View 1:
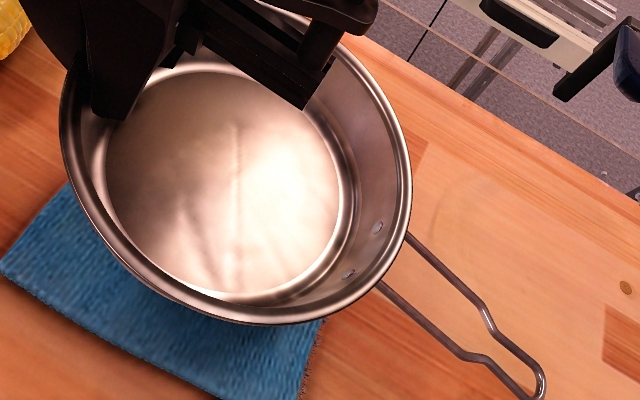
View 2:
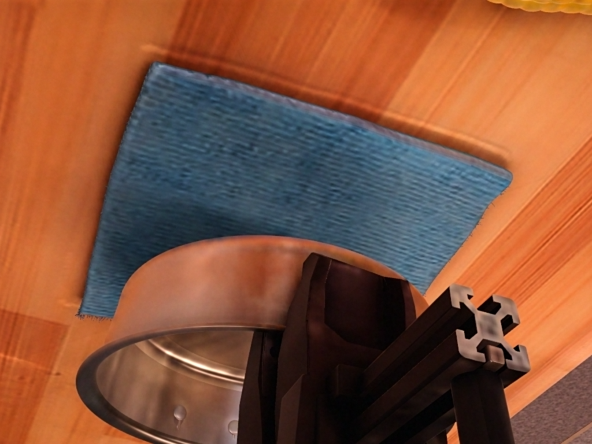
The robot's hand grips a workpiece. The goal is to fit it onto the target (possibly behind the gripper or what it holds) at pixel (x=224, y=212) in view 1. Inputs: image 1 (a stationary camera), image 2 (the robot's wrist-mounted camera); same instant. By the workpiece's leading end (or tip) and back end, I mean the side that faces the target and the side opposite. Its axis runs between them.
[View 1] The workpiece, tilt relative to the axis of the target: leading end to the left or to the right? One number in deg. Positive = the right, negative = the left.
-12
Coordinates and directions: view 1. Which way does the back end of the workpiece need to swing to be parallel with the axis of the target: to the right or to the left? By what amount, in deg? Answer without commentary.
12 degrees left
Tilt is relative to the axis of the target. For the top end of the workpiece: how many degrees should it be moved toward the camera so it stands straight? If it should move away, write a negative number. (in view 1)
-5°
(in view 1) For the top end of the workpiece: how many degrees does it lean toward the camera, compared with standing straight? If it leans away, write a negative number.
+5°
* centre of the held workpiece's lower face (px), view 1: (236, 175)
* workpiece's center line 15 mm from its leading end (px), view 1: (251, 155)
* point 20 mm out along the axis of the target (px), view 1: (230, 185)
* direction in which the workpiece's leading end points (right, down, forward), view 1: [-0.47, 0.35, 0.81]
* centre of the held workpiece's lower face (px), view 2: (278, 317)
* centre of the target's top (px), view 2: (277, 251)
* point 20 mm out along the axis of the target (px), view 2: (278, 297)
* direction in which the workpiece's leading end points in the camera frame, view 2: [0.07, -0.79, 0.60]
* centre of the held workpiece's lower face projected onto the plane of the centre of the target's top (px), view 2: (277, 253)
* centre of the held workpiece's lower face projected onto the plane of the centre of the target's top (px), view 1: (226, 212)
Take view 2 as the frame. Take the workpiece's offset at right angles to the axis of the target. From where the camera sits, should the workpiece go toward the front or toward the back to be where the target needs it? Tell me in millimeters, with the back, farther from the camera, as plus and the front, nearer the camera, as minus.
-1.1 mm
